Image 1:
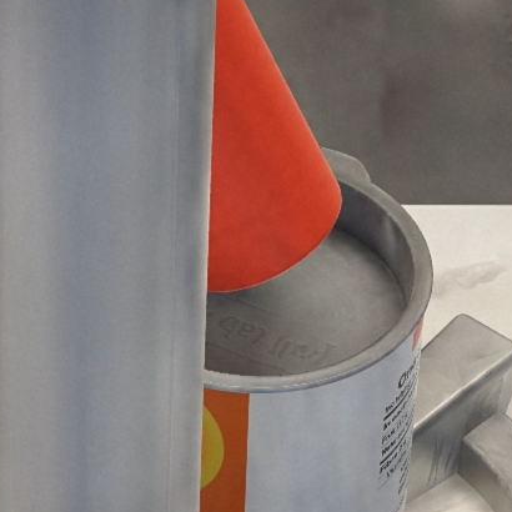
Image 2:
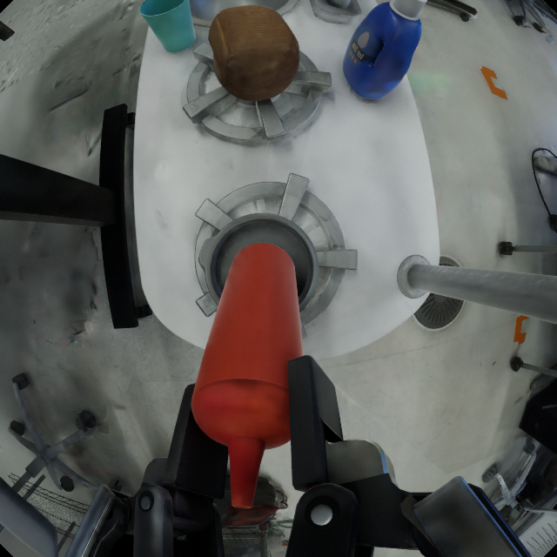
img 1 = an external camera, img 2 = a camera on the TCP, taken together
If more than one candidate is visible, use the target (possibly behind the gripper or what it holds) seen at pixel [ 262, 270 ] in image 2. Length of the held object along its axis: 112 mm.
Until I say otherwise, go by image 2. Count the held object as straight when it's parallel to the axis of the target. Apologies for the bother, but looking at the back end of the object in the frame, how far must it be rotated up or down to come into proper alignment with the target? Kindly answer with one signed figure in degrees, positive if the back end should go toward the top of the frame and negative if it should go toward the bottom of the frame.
+25.7°
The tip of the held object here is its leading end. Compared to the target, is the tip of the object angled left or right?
Right.
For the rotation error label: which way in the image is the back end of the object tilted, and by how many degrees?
Left, 3.3°
